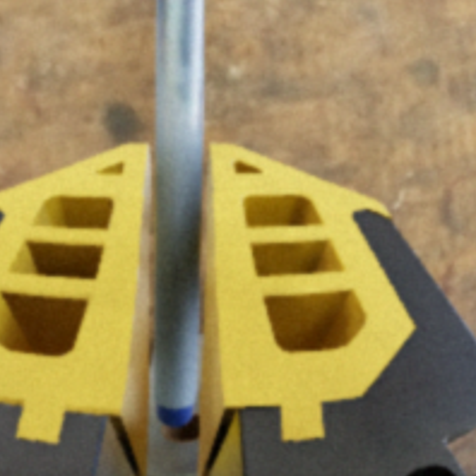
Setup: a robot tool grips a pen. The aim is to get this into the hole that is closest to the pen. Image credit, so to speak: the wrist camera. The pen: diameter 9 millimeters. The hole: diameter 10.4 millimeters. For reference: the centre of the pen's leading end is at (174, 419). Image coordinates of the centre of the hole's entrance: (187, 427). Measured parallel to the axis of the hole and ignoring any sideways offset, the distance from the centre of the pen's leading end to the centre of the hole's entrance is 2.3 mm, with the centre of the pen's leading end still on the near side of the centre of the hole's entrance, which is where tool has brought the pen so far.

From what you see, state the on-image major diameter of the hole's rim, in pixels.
47 px

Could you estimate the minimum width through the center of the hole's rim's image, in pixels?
27 px

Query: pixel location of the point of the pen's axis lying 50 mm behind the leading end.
(178, 223)

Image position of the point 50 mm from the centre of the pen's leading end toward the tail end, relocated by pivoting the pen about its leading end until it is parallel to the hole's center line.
(136, 224)

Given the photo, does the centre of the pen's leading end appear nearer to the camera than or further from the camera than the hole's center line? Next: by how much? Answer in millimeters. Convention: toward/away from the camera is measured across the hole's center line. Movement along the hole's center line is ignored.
further, 1.1 mm

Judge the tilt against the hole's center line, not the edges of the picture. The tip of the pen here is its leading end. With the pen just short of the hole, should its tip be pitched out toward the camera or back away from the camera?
Out toward the camera

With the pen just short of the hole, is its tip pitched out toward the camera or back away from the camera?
Back away from the camera

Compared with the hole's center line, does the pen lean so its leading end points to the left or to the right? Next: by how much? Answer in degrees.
left, 9°

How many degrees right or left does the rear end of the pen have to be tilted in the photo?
9° left.
